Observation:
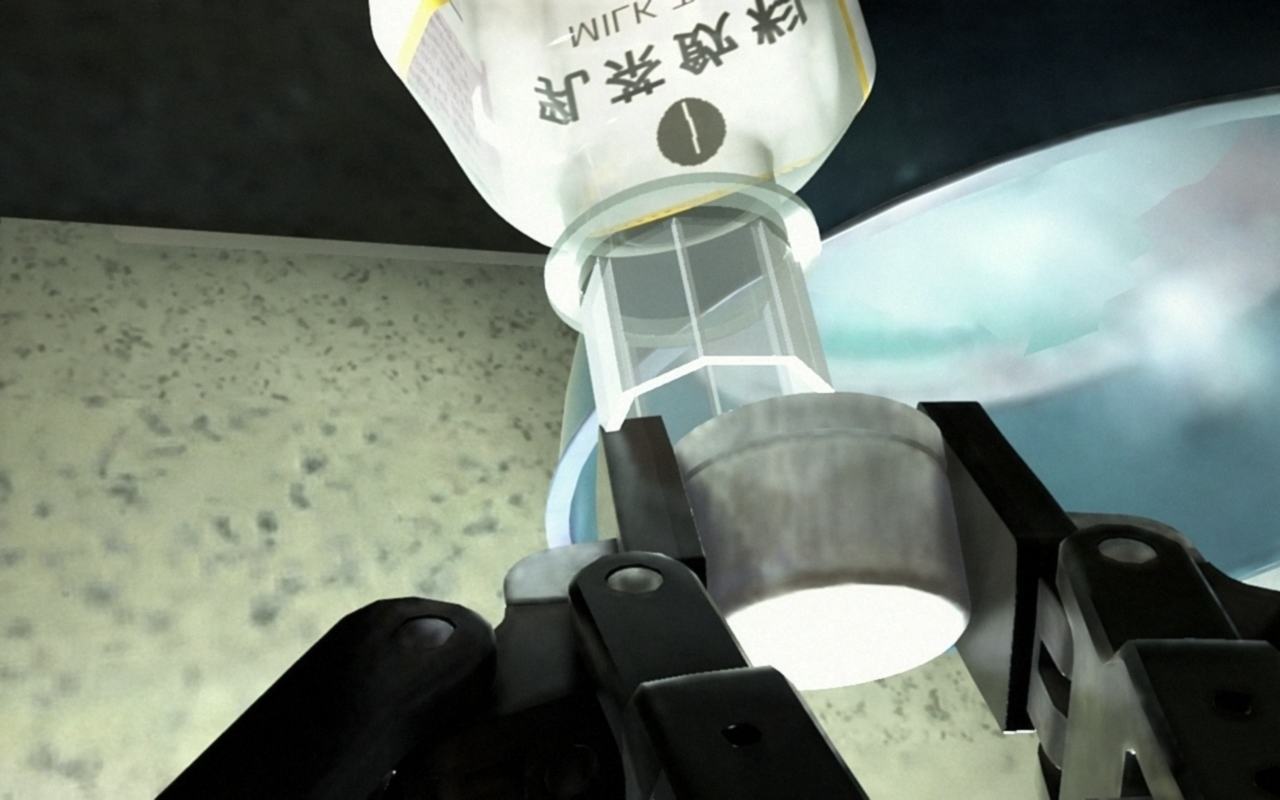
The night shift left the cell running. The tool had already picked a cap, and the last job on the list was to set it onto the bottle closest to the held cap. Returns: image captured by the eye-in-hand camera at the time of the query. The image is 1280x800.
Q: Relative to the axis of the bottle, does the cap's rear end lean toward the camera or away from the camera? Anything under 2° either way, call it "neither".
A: neither

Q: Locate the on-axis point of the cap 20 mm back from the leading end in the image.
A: [825, 626]

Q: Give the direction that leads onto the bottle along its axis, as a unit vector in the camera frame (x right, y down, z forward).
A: [-0.16, -0.85, 0.50]

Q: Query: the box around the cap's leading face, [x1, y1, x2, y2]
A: [660, 389, 942, 518]

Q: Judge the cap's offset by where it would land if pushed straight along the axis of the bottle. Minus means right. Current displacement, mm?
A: -8 mm

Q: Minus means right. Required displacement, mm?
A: 8 mm

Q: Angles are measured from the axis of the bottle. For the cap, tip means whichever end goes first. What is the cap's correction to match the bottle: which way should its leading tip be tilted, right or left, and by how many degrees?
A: Left, 5 degrees

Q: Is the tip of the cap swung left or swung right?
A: It's swung right.

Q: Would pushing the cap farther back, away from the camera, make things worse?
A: Yes

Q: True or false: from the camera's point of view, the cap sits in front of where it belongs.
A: False

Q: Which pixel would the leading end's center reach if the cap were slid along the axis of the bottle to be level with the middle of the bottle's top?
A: [790, 416]

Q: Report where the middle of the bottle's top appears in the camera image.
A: [717, 417]

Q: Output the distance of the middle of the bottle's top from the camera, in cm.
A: 16.6 cm

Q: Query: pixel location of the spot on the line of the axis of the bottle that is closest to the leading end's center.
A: [727, 460]

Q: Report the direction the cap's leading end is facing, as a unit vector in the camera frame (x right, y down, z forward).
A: [-0.08, -0.87, 0.49]

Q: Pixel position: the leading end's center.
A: [800, 459]
